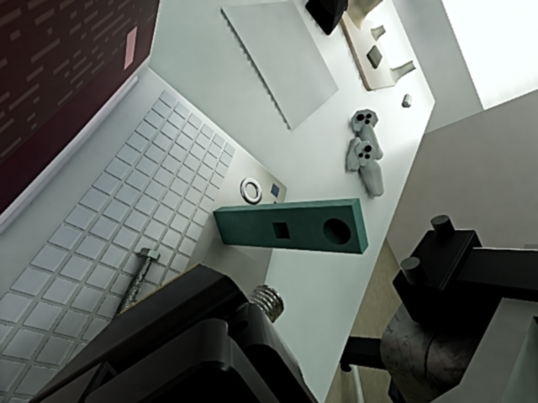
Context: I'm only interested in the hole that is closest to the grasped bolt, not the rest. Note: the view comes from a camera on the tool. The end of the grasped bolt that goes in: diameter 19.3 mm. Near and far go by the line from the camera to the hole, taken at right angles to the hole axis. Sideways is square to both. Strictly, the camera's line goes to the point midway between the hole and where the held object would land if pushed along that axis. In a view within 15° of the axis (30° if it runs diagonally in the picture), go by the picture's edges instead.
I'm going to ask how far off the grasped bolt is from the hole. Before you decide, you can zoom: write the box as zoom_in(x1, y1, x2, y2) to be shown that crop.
zoom_in(230, 200, 400, 370)
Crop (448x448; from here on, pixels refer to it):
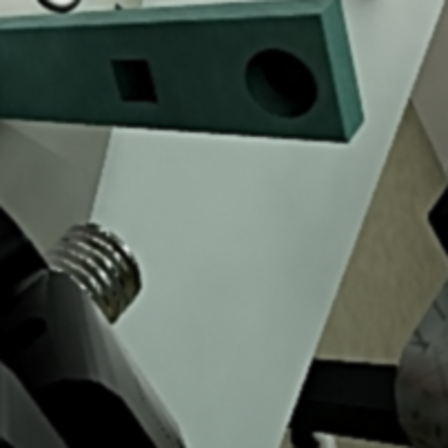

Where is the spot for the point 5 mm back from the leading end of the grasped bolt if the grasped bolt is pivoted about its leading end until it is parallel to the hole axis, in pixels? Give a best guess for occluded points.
(93, 272)

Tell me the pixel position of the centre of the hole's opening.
(279, 83)

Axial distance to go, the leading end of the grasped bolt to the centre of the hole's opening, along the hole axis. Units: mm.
86.0 mm

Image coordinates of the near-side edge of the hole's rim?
(302, 61)

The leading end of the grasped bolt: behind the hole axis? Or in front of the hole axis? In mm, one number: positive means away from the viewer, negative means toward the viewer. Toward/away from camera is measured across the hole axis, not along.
-0.1

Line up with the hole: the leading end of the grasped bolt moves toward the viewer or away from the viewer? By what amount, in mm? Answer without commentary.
0.1 mm away

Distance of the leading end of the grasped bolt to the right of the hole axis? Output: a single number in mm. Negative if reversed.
-0.5

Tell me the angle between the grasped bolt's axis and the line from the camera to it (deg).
60

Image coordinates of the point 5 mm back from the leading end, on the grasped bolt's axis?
(93, 273)

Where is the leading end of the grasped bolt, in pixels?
(108, 257)

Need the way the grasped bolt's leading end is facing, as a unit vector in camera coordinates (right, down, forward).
[0.61, -0.41, 0.68]

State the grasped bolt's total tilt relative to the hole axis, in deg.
5
